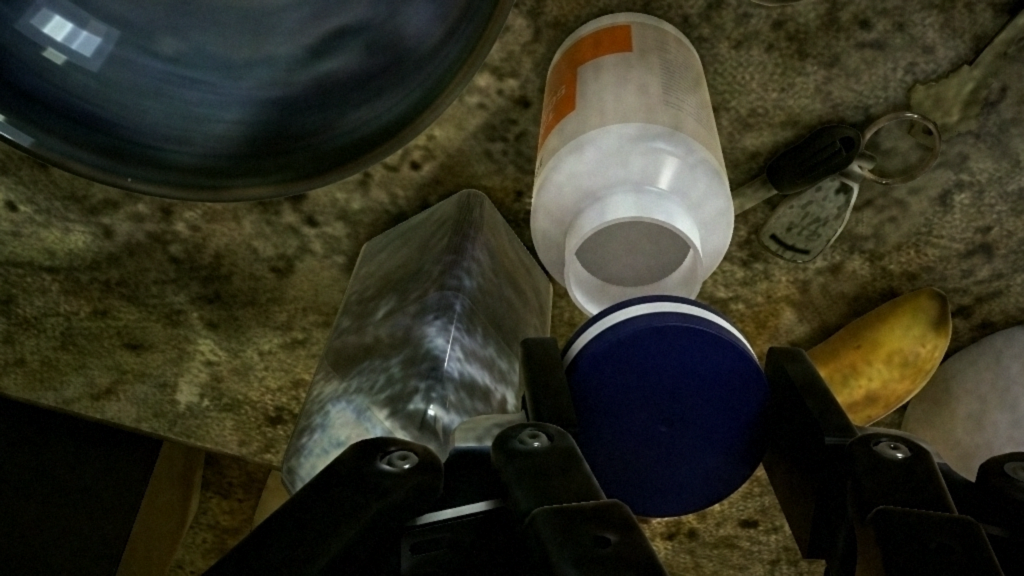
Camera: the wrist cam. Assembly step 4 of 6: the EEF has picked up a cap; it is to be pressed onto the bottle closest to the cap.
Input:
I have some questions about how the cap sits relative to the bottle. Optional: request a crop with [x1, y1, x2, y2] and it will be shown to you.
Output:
[420, 146, 850, 576]
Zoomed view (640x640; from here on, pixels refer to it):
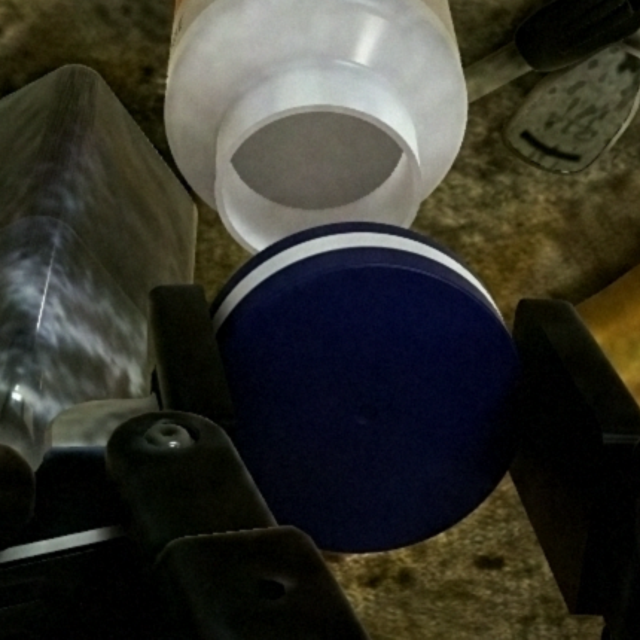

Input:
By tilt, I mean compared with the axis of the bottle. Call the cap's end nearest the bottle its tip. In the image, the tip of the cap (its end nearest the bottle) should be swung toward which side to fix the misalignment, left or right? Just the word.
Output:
right

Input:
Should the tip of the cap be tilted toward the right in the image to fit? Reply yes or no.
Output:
yes

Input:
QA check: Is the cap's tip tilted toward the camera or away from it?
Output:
The tip is tilted 17° away from the camera.

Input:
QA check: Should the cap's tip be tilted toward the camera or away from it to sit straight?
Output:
The tip should be tilted 17° toward the camera.

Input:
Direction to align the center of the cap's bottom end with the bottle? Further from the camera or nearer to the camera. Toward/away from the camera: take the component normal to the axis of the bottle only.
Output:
Further
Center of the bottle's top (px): (317, 192)
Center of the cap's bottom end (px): (348, 366)
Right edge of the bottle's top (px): (423, 185)
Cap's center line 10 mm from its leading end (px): (361, 402)
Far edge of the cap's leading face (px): (361, 502)
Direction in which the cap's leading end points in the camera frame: [0.00, -0.32, 0.95]
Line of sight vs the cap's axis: 27 deg
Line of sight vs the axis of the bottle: 36 deg
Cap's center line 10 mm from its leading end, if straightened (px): (352, 422)
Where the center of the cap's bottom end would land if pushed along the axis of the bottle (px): (336, 187)
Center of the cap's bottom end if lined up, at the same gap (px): (326, 371)
